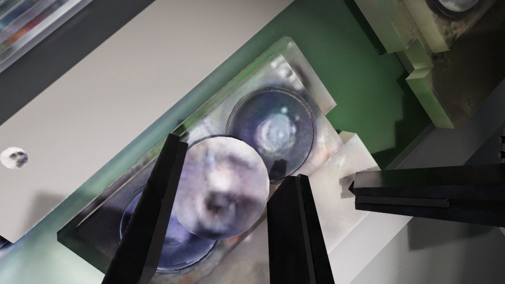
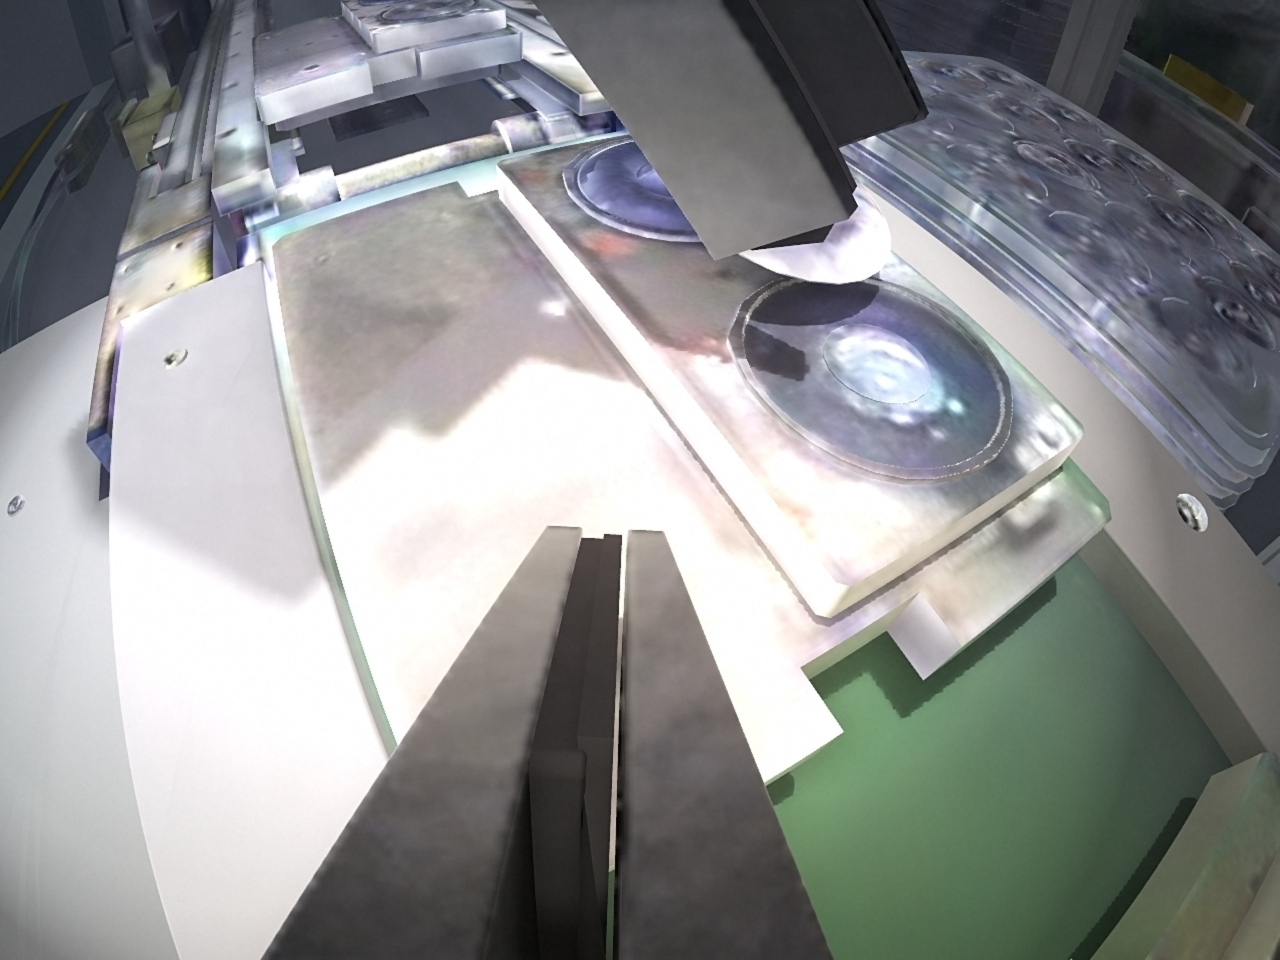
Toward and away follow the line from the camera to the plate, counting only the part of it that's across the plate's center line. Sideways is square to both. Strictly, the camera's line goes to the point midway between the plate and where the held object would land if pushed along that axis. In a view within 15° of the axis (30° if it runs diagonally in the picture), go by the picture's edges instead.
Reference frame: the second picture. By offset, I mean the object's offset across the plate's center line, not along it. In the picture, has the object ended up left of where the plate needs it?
No

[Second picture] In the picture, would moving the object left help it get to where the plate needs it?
Yes

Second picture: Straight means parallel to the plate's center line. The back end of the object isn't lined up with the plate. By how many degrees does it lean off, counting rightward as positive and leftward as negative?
+13°

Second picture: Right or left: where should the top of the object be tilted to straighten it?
left

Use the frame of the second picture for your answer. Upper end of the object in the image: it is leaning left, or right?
right

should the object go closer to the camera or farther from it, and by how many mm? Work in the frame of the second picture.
closer to the camera, 3.1 mm

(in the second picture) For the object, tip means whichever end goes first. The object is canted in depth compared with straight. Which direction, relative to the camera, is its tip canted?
Away from the camera

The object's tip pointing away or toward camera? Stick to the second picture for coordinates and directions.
away
